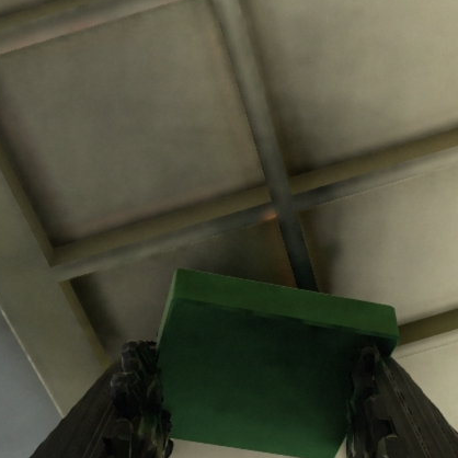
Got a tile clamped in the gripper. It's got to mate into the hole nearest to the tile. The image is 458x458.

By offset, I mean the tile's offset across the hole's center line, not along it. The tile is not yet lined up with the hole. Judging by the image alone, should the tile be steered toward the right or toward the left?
Toward the left
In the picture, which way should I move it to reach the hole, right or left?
left
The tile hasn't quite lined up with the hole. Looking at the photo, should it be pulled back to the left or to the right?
It should be pulled back to the left.
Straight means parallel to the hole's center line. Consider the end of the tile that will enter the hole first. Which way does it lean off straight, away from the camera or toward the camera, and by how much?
Toward the camera, 5.3°
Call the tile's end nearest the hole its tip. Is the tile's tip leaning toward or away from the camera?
It's leaning toward the camera.
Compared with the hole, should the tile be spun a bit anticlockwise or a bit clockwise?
anticlockwise
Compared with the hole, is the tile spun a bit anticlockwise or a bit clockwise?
clockwise
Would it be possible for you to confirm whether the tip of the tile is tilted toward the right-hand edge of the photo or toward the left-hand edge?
It is tilted toward the right-hand edge.
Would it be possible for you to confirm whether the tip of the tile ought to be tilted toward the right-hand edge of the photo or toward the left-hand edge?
It ought to be tilted toward the left-hand edge.
